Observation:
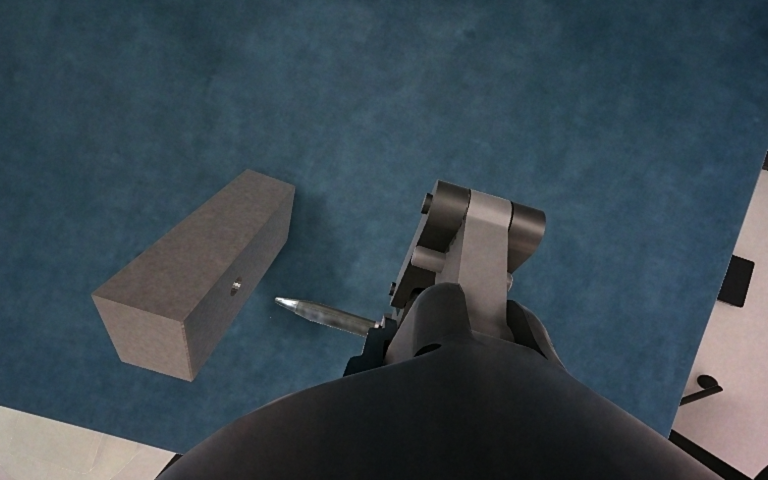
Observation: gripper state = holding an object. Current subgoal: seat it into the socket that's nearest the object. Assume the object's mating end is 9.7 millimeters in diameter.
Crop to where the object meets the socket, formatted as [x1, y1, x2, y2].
[200, 210, 330, 340]
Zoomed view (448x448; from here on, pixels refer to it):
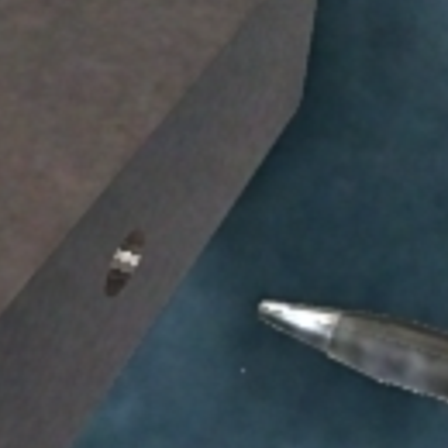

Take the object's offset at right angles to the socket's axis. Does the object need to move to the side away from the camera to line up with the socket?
No

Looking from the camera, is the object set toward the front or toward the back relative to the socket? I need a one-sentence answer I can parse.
It is set toward the back.

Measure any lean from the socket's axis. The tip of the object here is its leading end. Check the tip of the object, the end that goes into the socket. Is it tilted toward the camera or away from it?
Away from it

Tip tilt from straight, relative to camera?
6.8° away from the camera.
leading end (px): (261, 308)
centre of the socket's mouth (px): (125, 262)
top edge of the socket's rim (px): (141, 227)
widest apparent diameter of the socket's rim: 78 px
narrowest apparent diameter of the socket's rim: 23 px
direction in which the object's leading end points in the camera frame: [-0.96, -0.29, 0.03]
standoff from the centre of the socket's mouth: 18.8 mm
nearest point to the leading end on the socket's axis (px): (251, 303)
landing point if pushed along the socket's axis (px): (142, 270)
